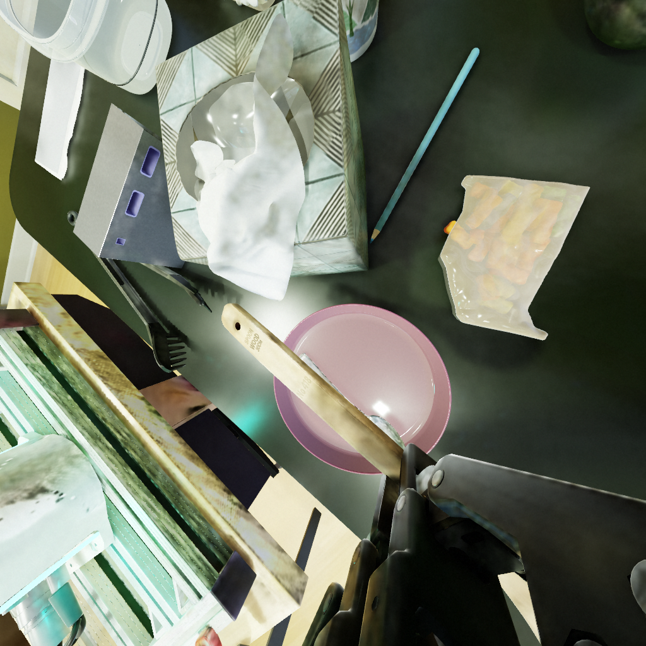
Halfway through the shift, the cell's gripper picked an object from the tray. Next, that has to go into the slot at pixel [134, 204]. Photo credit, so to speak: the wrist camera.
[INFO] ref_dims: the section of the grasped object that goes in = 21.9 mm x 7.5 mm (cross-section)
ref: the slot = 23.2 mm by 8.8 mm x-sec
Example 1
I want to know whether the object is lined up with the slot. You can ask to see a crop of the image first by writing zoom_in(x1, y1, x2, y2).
zoom_in(0, 140, 310, 450)
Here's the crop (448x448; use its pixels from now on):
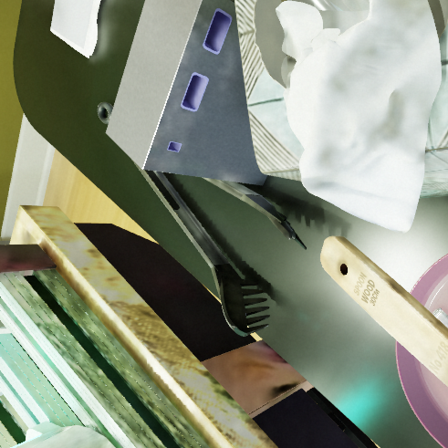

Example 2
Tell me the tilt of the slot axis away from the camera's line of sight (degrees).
35

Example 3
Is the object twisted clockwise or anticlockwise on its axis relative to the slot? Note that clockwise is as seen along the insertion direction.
Anticlockwise

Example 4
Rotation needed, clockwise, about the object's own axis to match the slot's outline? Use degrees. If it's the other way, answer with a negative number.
+9

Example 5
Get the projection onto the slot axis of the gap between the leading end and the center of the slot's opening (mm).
156.8

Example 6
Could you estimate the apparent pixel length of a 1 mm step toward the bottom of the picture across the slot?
1.5

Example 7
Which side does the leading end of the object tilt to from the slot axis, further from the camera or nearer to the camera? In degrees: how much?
15° further

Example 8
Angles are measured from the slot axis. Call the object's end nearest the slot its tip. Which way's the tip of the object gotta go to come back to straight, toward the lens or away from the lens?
Toward

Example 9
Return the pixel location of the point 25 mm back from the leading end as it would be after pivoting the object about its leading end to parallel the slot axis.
[358, 276]

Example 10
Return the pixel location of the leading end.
[327, 246]

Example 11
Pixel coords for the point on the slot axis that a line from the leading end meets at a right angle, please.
[355, 236]

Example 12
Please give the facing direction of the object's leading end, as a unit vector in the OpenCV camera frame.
[-0.74, -0.54, 0.39]

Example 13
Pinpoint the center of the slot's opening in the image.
[194, 92]

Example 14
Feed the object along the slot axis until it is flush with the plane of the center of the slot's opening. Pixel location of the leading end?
[156, 88]

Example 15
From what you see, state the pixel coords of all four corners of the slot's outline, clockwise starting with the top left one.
[193, 73], [207, 79], [196, 110], [181, 105]

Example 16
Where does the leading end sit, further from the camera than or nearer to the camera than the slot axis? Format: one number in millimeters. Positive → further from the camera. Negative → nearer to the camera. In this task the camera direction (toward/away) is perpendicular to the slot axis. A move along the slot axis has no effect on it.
-14.0

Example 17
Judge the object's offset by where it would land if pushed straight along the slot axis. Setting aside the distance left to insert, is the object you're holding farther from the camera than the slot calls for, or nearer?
Nearer
